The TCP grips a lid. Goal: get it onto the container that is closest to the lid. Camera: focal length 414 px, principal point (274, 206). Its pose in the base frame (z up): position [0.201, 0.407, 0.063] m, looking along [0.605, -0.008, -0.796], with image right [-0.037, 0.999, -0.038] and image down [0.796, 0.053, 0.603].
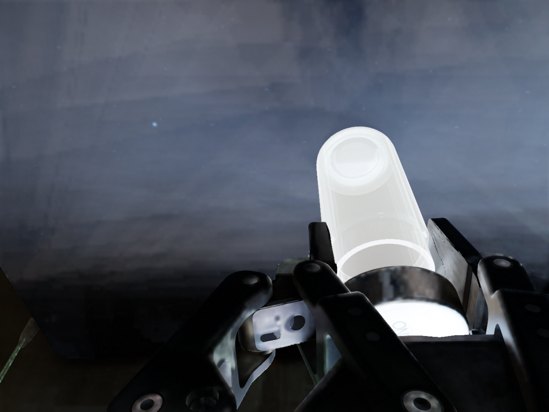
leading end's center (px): (390, 306)
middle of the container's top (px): (383, 276)
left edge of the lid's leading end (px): (328, 316)
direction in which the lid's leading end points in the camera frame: [0.02, -0.65, 0.76]
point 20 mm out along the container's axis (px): (393, 319)
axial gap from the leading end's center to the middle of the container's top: 16.5 mm
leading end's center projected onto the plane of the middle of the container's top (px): (382, 272)

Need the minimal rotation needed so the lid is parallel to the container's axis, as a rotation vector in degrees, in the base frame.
[1, -4, 0]

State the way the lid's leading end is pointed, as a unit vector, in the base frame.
[-0.06, -0.02, -1.00]

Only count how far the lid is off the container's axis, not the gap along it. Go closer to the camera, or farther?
Farther.

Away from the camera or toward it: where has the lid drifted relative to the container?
Toward it

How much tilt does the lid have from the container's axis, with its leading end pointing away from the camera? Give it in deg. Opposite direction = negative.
-4

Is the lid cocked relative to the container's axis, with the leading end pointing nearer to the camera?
yes
